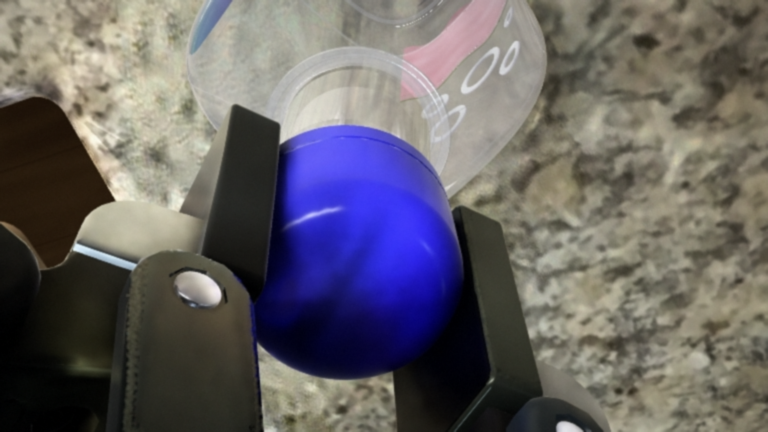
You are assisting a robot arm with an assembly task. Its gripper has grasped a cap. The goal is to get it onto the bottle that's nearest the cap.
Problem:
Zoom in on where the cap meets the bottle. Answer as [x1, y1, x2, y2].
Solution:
[170, 30, 510, 370]
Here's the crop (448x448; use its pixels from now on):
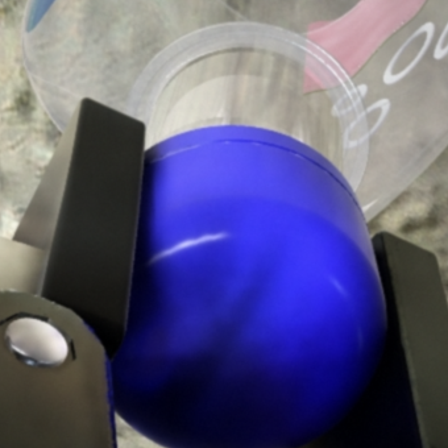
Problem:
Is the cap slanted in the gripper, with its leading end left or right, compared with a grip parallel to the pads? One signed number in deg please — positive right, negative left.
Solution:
0
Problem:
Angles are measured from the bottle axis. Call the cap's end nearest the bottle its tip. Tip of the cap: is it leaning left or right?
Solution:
Left.
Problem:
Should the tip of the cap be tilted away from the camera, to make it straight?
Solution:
No
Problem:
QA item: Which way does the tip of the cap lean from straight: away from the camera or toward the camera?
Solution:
The tip leans 2° away from the camera.
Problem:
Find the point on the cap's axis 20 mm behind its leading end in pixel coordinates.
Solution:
(238, 355)
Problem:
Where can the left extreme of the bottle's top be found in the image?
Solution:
(123, 200)
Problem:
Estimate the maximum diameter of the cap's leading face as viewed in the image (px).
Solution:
279 px
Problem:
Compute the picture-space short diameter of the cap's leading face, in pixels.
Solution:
242 px
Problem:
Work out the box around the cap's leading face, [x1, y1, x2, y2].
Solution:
[88, 123, 367, 368]
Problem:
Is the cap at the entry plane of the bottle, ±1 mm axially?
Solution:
No
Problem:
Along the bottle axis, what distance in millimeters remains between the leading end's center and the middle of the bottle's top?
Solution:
7 mm
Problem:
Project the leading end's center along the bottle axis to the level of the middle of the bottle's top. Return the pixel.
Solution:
(234, 221)
